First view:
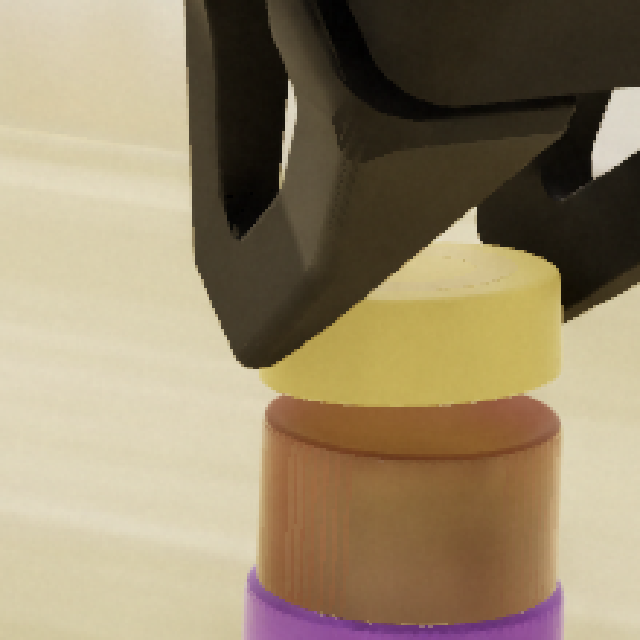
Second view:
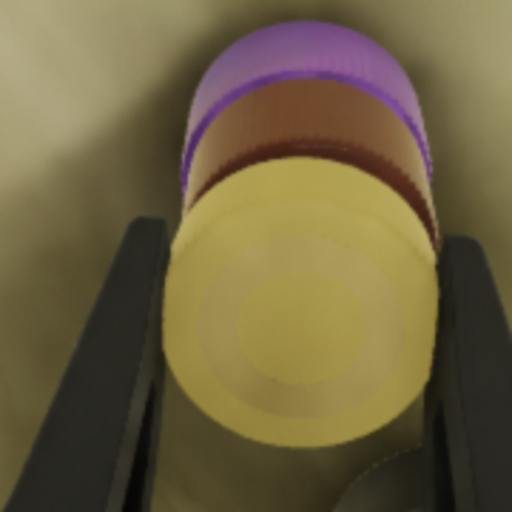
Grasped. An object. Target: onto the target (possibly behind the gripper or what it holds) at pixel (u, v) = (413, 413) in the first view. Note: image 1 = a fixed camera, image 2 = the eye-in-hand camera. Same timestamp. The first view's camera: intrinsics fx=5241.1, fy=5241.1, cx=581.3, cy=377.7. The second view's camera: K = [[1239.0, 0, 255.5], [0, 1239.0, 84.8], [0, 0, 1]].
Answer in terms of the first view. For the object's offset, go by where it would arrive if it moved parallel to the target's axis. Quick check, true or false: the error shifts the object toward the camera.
True
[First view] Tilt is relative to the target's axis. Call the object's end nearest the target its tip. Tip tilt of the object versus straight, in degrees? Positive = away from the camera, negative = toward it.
-3.5°
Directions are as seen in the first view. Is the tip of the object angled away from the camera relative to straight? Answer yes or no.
no
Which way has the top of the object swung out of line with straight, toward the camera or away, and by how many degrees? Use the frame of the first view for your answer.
Away from the camera, 3.5°
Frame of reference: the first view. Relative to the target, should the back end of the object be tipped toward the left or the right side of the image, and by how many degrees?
Toward the right side, 3.4 degrees
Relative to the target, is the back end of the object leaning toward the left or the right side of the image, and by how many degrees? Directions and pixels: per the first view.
Toward the left side, 3.4 degrees
